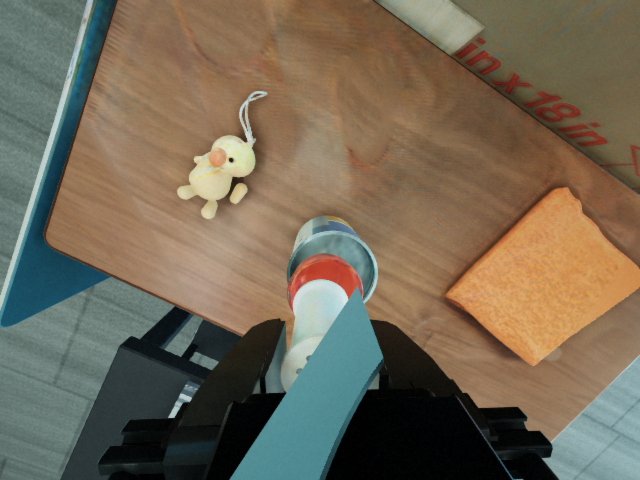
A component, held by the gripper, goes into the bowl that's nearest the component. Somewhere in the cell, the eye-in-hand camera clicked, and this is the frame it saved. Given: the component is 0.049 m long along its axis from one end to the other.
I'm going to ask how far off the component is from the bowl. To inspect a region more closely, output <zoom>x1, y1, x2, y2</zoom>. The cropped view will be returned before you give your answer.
<zoom>250, 230, 410, 390</zoom>
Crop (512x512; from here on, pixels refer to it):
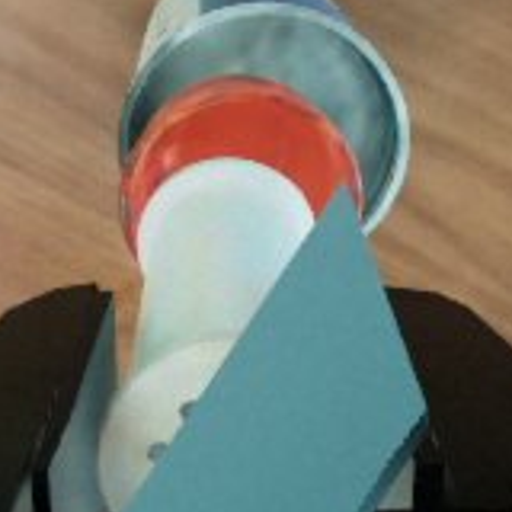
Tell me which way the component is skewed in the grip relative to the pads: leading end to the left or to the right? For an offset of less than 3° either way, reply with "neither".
neither
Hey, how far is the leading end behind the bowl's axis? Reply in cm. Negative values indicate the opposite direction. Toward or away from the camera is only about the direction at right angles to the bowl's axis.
-0.5
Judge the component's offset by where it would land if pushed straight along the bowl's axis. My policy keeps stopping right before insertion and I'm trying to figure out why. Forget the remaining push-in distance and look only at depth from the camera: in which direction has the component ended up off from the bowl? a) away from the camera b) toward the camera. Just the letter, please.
b
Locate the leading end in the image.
(227, 241)
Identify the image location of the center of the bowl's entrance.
(241, 207)
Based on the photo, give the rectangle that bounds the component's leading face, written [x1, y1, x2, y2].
[138, 158, 316, 320]
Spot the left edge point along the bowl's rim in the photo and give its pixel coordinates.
(130, 217)
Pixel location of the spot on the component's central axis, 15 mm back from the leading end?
(228, 290)
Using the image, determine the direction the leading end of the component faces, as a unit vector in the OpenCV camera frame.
[-0.01, -0.23, 0.97]
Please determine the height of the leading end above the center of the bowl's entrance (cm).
2.2 cm
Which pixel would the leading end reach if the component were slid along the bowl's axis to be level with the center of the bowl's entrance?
(223, 185)
